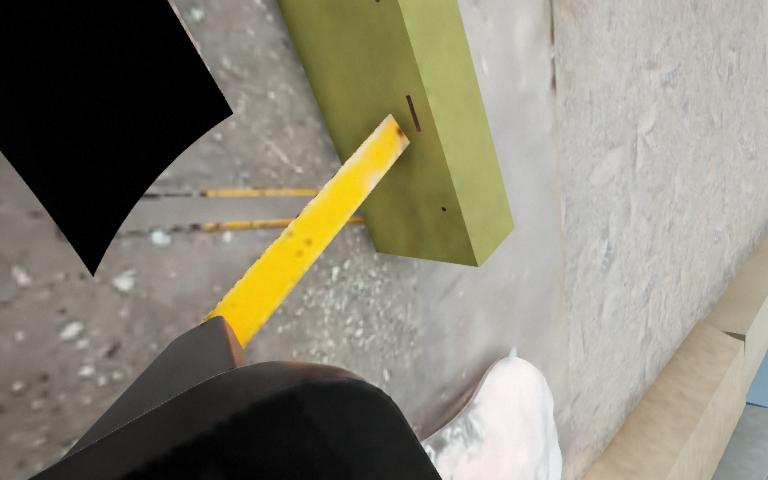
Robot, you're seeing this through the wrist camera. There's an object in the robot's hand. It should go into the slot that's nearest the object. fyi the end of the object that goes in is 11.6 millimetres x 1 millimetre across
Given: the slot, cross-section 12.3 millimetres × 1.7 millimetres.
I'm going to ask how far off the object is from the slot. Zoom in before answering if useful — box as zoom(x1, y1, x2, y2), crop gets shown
zoom(270, 70, 430, 230)
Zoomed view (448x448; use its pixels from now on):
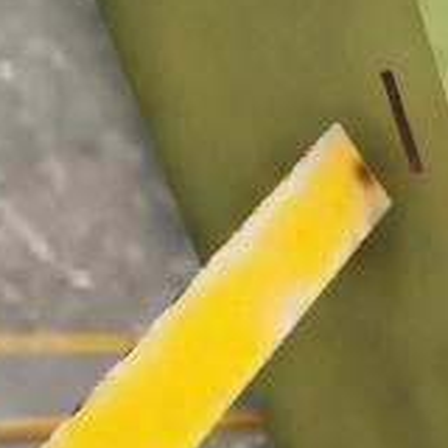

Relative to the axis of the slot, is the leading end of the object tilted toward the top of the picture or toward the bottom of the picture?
Up

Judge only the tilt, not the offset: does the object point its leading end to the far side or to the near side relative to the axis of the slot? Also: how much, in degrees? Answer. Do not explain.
Far side, 8 deg

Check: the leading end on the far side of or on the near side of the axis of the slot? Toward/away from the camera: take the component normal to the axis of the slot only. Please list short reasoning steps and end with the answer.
Leading end at [363, 163], slot at [402, 122]
Gap along the axis ≈ 2.9 mm
Pushed straight in, it lands at [378, 153]
Its miss has a component of 37.2 px to the far side
Scale that way ≈ 6.26 px/mm
Offset = 37.2 / 6.26 = 5.9 mm
Final answer: Far side

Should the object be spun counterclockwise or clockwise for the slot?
Clockwise

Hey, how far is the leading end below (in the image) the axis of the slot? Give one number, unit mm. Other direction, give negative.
+1.2

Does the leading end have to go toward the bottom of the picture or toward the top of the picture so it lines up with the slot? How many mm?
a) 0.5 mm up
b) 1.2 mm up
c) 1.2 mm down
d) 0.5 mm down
b
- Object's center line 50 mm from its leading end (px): [142, 428]
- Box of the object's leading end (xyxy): [332, 121, 393, 205]
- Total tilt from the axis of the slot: 12 deg
